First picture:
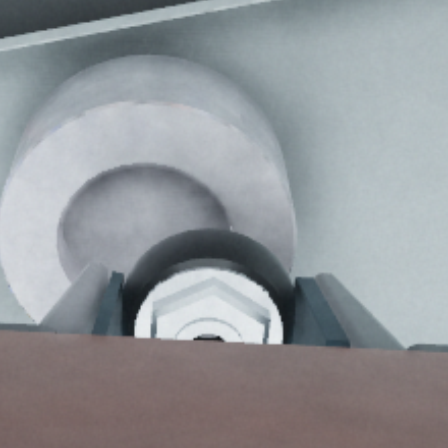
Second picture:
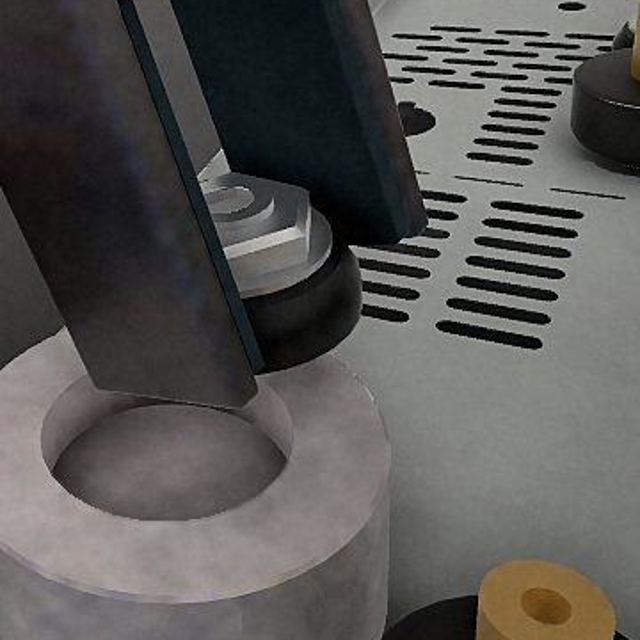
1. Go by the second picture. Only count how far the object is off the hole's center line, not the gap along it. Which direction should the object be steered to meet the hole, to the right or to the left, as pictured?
It should be steered to the left.
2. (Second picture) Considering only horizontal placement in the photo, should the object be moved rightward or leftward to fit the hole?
It should be moved leftward.
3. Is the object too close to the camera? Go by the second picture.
No.
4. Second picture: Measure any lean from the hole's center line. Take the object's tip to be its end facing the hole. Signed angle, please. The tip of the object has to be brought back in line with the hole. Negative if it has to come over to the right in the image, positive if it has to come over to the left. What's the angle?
3°
